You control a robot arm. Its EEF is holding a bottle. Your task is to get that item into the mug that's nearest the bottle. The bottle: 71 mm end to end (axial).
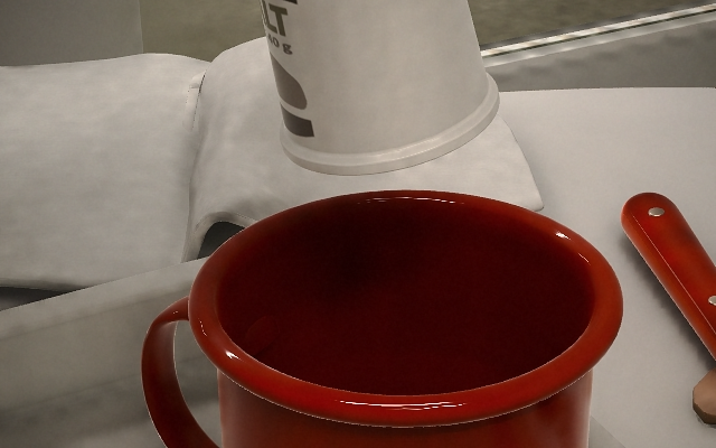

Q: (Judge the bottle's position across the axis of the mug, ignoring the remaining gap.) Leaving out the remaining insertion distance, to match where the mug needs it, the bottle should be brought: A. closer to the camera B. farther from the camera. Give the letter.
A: A

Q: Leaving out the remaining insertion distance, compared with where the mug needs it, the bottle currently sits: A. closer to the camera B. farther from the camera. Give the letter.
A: B

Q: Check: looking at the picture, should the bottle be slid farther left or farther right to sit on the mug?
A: Farther right

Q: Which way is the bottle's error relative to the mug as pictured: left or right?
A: Left

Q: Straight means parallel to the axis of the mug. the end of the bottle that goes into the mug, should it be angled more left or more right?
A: left

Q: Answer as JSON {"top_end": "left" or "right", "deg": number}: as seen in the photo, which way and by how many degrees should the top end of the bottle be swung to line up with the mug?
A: {"top_end": "right", "deg": 10}

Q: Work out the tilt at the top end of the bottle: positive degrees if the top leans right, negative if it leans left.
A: -10°
